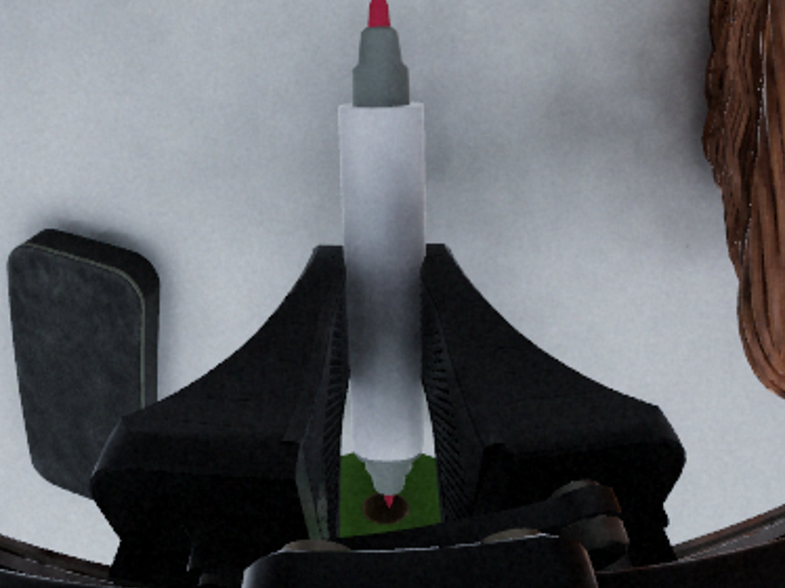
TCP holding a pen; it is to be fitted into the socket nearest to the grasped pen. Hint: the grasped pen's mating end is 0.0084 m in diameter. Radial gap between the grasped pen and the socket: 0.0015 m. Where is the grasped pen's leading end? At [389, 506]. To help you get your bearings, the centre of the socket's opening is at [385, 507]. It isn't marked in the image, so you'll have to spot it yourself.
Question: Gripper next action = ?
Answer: Swing the pen's rear end 3° toward the camera, pivoting on its leading end. Shift the pen 4 mm away from the camera. Then guide it straight in.
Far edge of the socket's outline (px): [385, 493]
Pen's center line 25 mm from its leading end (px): [388, 434]
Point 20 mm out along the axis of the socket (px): [386, 456]

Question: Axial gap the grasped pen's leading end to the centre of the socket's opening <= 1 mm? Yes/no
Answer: No
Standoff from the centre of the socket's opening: 5 mm
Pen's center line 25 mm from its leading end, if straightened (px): [390, 438]
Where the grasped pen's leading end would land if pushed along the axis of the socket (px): [389, 518]
